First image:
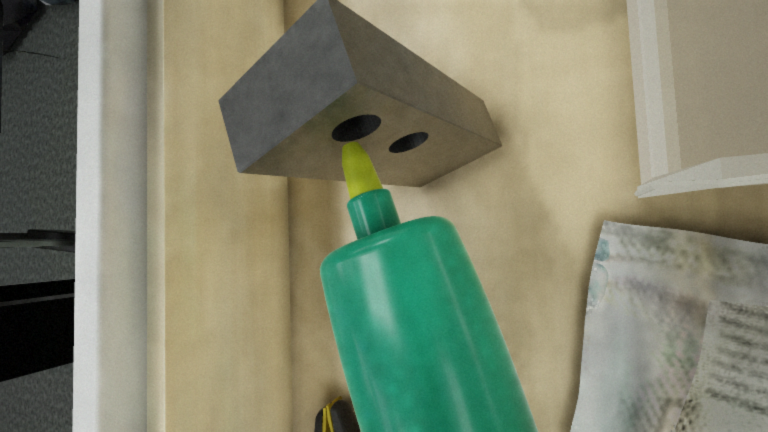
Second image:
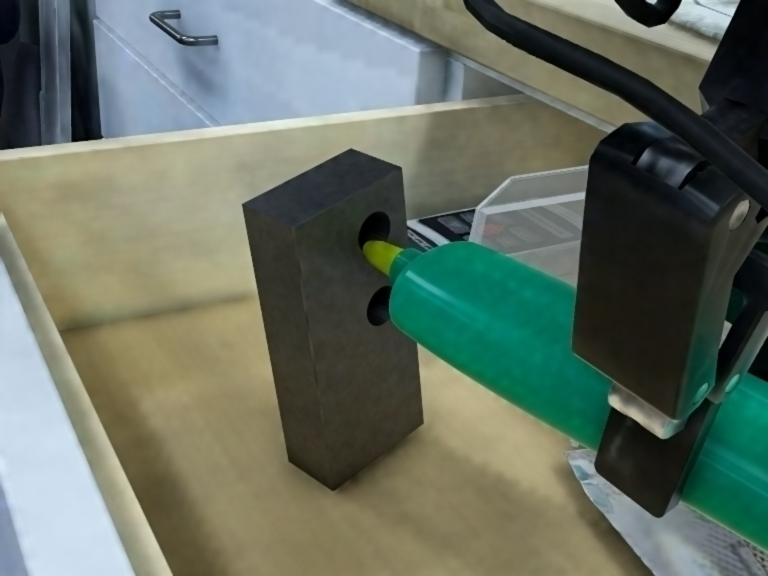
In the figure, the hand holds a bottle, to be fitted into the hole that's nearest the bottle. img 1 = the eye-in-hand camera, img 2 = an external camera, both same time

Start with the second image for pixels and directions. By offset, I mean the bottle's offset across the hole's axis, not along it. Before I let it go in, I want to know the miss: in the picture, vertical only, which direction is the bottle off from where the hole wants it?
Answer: Down
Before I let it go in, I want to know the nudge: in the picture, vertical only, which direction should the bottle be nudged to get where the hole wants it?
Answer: Up
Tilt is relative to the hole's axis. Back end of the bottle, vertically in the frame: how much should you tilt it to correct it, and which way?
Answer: 3.1°, up
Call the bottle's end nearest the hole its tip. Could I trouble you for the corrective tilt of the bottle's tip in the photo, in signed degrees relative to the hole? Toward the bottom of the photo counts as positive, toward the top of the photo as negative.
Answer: +3.1°
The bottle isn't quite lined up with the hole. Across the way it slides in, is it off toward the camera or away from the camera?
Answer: toward
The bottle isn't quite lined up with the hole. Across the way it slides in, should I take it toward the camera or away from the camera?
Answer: away
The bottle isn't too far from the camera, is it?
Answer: No, it isn't.
